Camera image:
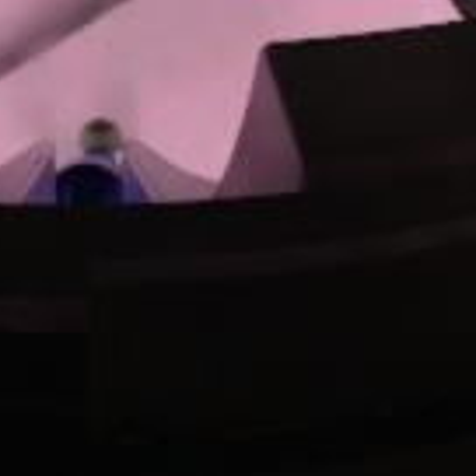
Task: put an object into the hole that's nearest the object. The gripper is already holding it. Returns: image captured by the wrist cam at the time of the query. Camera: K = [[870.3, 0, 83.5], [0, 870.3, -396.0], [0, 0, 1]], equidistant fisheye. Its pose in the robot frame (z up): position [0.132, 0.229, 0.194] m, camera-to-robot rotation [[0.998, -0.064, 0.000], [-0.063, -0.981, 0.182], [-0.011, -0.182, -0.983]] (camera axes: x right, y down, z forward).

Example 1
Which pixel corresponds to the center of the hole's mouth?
(100, 139)
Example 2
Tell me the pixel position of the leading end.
(98, 166)
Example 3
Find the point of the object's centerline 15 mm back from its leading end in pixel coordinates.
(91, 182)
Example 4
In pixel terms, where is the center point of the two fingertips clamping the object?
(85, 156)
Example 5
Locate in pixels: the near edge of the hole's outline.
(100, 119)
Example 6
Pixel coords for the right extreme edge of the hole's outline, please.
(122, 138)
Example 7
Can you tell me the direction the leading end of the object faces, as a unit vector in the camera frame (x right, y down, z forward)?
[0.09, 0.42, 0.90]
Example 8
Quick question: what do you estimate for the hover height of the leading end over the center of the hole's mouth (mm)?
8.4
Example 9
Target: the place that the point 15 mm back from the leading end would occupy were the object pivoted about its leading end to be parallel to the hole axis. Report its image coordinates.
(98, 200)
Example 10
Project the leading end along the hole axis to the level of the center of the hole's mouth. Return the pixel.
(97, 149)
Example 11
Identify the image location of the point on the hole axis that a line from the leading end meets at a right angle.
(100, 155)
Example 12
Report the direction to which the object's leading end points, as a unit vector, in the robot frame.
[0.06, -0.26, -0.96]
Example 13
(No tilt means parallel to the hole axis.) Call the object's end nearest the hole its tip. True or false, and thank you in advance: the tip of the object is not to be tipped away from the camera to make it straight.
True
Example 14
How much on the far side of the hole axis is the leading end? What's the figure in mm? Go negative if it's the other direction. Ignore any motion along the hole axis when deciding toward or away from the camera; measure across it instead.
2.4
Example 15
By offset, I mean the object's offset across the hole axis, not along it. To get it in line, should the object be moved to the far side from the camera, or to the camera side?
To the camera side, 2.4 mm.
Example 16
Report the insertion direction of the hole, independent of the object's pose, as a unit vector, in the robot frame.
[0.00, 0.00, -1.00]
